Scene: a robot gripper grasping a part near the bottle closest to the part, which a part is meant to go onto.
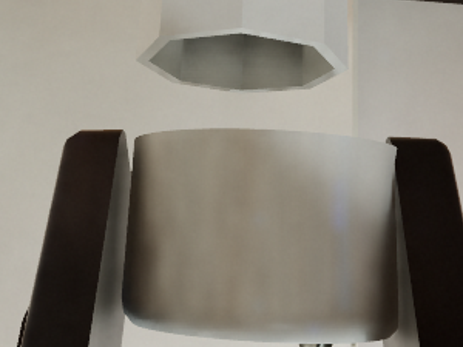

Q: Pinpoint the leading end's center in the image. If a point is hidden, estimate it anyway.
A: [265, 148]

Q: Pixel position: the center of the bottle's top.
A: [242, 66]

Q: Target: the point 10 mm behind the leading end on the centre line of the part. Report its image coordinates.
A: [263, 239]

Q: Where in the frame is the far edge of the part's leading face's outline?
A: [263, 161]

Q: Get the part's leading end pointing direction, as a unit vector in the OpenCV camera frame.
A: [0.05, -0.95, 0.29]

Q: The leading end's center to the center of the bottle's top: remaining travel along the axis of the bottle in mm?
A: 9.1 mm

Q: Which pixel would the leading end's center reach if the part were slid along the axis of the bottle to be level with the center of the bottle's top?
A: [269, 72]

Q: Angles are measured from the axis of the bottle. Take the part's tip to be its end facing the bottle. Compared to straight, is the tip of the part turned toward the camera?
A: Yes

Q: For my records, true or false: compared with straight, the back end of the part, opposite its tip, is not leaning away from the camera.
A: False

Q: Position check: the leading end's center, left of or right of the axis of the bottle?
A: Right

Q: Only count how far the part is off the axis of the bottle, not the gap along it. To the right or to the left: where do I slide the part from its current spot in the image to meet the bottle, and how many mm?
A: To the left, 3.2 mm

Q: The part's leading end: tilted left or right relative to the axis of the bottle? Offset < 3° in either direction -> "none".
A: none

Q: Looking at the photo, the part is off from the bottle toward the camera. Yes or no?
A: No

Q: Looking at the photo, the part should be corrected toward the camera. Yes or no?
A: Yes
